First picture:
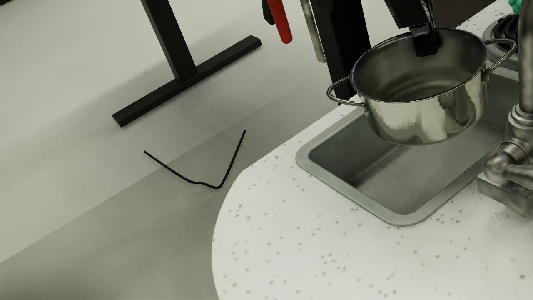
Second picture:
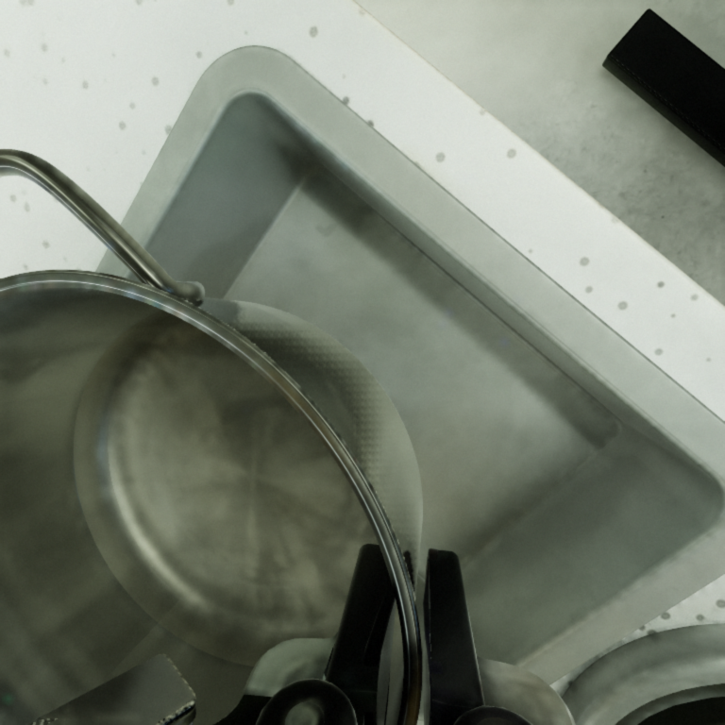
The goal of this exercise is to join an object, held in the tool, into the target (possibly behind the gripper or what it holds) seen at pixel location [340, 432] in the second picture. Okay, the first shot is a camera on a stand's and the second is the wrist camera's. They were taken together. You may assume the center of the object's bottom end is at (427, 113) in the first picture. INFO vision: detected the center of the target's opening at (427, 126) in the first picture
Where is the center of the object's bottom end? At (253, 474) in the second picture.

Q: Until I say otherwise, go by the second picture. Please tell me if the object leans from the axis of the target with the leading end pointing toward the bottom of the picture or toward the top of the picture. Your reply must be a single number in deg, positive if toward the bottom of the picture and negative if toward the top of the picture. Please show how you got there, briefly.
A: Leading end at (253, 474)
50 mm back along its center line: (140, 566)
If it were straight, that would be at (141, 571)
The difference has a component of 5.3 px toward the top of the picture
At about 3.94 px/mm, that's 5.3 / 3.94 = 1.3 mm
Its rear end leans asin(1.3 / 50) = 1° that way, so its leading end points toward the bottom of the picture
Answer: +1

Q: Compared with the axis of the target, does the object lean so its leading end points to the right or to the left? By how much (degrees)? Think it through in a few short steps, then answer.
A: Leading end at (253, 474)
50 mm back along its center line: (140, 566)
If it were straight, that would be at (141, 571)
The difference has a component of 1.2 px to the left
At about 3.77 px/mm, that's 1.2 / 3.77 = 0.3 mm
Its rear end leans asin(0.3 / 50) = 0° that way
Answer: 0°

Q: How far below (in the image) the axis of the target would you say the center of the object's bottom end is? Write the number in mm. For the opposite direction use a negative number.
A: +5.3
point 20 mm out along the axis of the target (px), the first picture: (424, 111)
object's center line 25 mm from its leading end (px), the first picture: (422, 93)
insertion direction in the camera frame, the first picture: [0.29, 0.77, 0.57]
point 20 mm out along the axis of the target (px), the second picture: (322, 452)
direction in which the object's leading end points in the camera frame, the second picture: [0.26, -0.16, 0.95]
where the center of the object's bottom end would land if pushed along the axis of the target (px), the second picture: (291, 440)
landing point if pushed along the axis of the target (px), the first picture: (431, 138)
